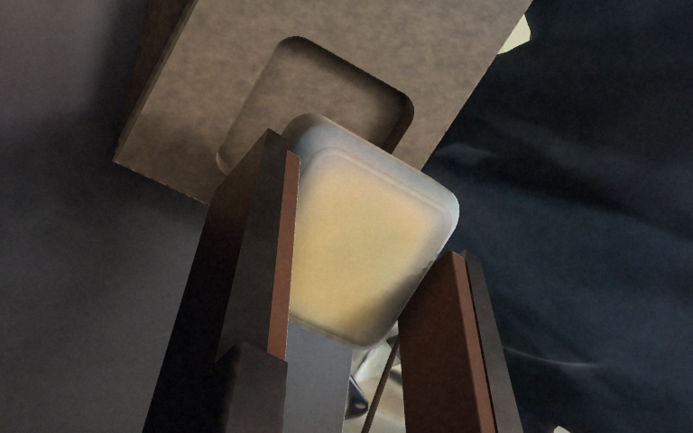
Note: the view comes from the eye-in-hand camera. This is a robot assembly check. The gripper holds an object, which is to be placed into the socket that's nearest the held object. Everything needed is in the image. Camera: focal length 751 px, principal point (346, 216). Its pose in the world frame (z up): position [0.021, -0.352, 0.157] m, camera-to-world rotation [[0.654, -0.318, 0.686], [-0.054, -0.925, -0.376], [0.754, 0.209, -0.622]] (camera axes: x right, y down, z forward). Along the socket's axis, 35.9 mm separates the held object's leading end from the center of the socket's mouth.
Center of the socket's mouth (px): (316, 135)
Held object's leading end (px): (329, 226)
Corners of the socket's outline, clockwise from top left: (286, 26), (423, 104), (341, 231), (207, 166)
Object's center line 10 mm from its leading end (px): (344, 245)
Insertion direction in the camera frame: [-0.16, -0.43, 0.89]
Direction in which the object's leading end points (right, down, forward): [-0.27, -0.31, 0.91]
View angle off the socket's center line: 21 degrees
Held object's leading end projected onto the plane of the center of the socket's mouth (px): (307, 156)
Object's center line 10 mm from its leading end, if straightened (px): (338, 251)
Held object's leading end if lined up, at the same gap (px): (341, 201)
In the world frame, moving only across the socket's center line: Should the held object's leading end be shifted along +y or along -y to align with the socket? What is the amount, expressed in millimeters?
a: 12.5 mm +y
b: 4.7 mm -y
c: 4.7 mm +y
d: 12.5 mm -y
c
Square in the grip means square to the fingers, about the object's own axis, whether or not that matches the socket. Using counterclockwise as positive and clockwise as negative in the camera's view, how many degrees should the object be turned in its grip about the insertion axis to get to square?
-3°
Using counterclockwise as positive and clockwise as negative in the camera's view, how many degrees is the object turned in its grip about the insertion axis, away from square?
+3°
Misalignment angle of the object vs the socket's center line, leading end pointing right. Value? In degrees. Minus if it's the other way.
-8
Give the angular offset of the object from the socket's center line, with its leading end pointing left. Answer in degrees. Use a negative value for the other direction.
+8
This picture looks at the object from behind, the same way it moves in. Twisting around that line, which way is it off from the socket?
Clockwise.
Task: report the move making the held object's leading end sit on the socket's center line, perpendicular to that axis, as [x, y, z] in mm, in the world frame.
[1.6, 4.7, 1.7]
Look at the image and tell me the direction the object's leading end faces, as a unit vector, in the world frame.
[0.55, -0.04, -0.84]
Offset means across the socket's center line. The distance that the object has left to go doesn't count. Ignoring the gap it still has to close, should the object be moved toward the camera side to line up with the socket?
Yes
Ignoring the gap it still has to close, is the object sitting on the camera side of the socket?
No
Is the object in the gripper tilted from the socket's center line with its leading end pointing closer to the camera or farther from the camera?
Farther
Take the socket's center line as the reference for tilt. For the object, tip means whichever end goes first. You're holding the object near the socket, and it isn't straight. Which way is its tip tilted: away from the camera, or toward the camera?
away
